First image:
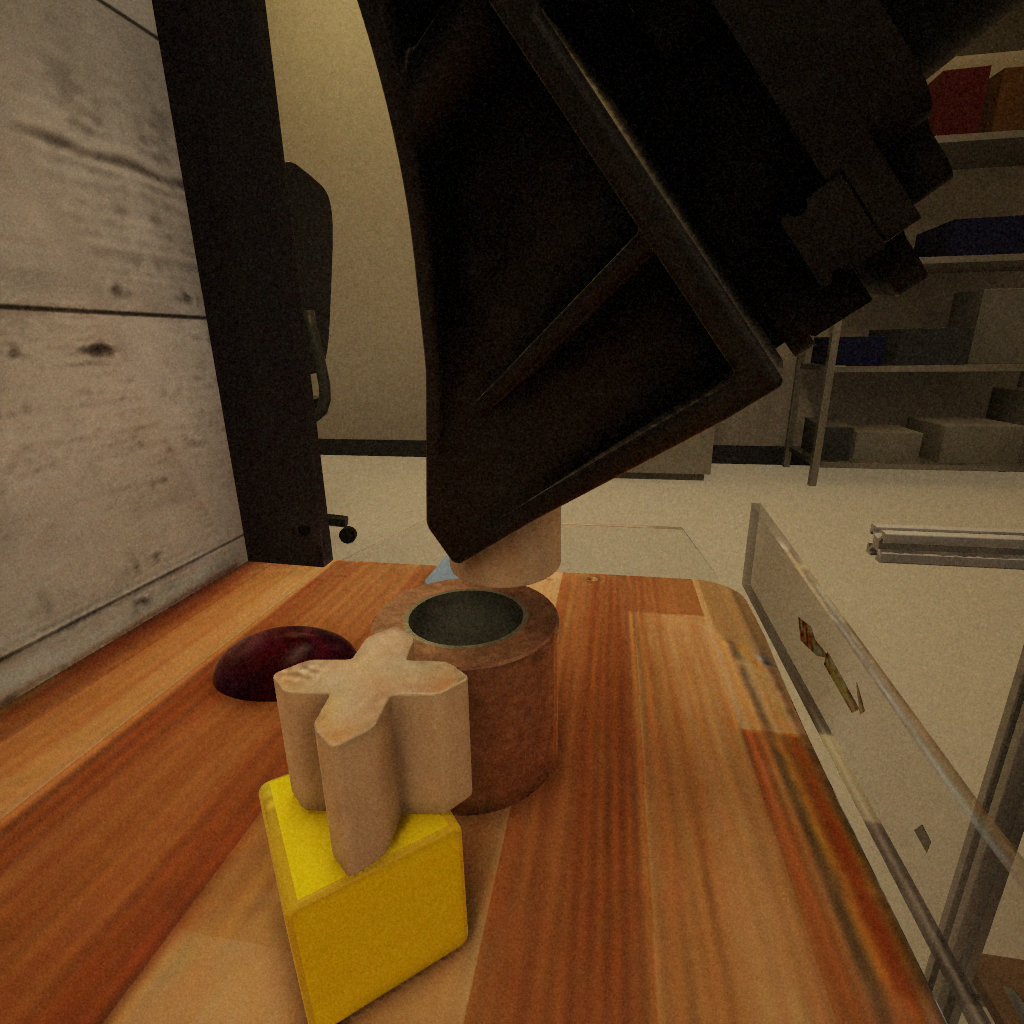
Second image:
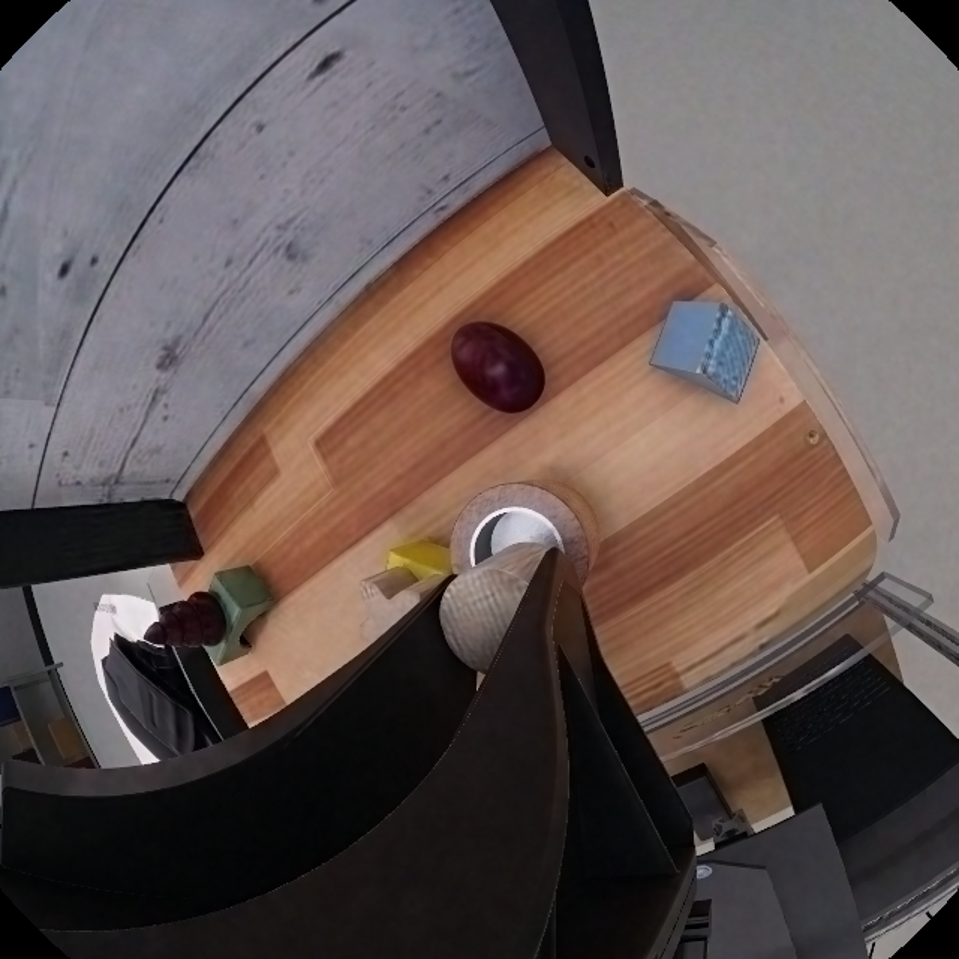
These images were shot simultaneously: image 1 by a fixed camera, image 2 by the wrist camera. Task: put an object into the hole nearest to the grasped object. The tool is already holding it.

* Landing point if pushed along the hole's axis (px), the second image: (541,576)
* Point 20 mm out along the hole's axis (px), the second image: (496,570)
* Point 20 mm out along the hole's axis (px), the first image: (463,543)
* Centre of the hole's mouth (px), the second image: (516,556)
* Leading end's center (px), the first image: (505,561)
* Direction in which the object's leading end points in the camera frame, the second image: [0.41, -0.07, 0.91]
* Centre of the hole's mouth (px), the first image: (466,615)
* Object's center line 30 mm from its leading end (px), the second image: (491,625)
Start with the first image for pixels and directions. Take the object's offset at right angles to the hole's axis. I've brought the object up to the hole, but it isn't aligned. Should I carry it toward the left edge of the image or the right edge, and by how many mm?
The left edge, 10.6 mm
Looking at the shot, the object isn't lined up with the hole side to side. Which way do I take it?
Left
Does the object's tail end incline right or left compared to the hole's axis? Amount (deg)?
Left, 1°
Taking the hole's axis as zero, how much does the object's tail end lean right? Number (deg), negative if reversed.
-1
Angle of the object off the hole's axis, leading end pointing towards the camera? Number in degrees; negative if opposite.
-4
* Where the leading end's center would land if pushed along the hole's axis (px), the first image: (506,611)
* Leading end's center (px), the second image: (530,588)
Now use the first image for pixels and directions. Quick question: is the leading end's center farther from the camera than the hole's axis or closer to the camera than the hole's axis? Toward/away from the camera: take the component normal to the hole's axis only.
Farther
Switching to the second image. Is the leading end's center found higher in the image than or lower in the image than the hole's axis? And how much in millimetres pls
Lower, 6.2 mm
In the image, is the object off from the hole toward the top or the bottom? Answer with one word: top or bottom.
bottom
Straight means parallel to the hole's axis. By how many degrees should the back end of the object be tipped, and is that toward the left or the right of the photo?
4°, toward the right.
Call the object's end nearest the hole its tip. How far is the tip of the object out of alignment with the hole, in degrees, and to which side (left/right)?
4 degrees, right
